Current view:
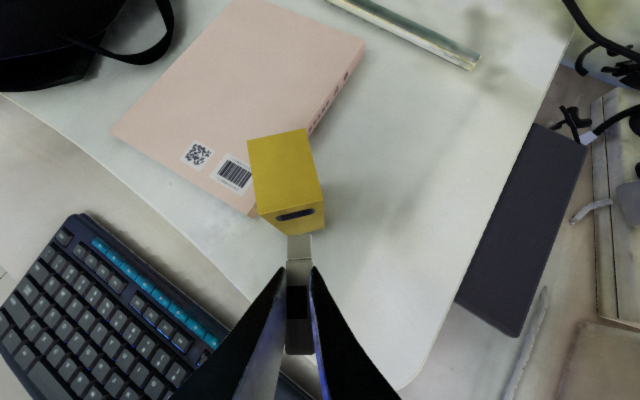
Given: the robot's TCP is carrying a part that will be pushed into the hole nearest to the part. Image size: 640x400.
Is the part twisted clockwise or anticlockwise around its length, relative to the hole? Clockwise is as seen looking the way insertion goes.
anticlockwise
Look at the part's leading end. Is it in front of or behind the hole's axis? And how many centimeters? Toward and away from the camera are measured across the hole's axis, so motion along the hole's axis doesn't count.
Unclear from this view: somewhere between 1.10 cm in front and 0.10 cm in front. I'd look again from closer, or from another side.
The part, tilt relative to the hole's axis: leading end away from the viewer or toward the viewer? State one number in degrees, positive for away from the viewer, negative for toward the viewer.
2
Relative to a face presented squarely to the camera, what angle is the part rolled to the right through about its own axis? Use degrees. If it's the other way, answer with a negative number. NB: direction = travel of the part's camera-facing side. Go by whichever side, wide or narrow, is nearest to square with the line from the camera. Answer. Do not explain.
-14
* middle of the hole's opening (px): (295, 215)
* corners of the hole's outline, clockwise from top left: (275, 216), (312, 208), (313, 213), (280, 221)
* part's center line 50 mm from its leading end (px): (301, 348)
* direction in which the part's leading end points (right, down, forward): [-0.04, -0.94, 0.33]
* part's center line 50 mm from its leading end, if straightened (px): (322, 343)
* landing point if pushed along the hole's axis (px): (294, 212)
